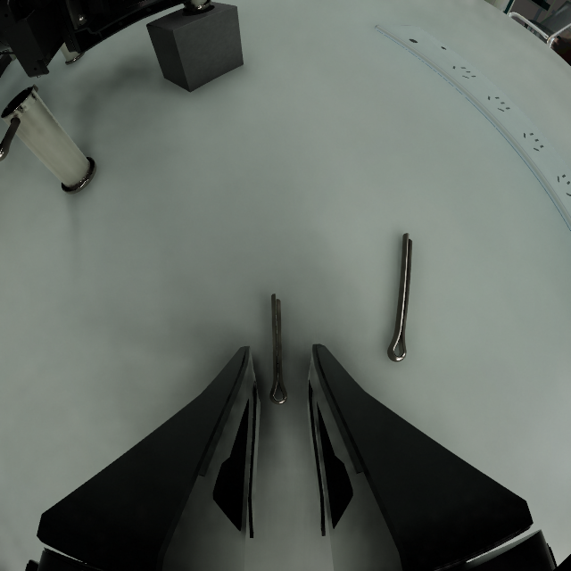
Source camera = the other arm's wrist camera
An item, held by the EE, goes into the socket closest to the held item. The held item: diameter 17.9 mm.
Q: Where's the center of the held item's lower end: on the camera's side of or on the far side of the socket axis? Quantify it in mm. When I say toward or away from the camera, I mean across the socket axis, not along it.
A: Hard to tell from this view: somewhere between 6.0 mm to the camera's side and 6.0 mm to the far side. I'd look again from closer, or from another side.

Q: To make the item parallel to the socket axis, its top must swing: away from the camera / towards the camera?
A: Away

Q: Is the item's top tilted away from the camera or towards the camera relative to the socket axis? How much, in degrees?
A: Towards, 7 degrees

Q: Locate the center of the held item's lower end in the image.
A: (197, 7)

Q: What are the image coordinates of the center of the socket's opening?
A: (198, 10)

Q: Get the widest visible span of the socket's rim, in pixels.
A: 34 px

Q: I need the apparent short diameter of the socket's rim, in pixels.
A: 8 px

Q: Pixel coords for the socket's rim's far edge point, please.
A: (197, 6)

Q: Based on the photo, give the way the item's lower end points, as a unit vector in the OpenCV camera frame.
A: [0.14, 0.13, 0.98]

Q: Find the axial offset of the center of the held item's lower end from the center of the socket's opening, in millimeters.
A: 2.8 mm

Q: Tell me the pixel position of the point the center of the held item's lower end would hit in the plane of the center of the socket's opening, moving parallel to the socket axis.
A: (198, 10)
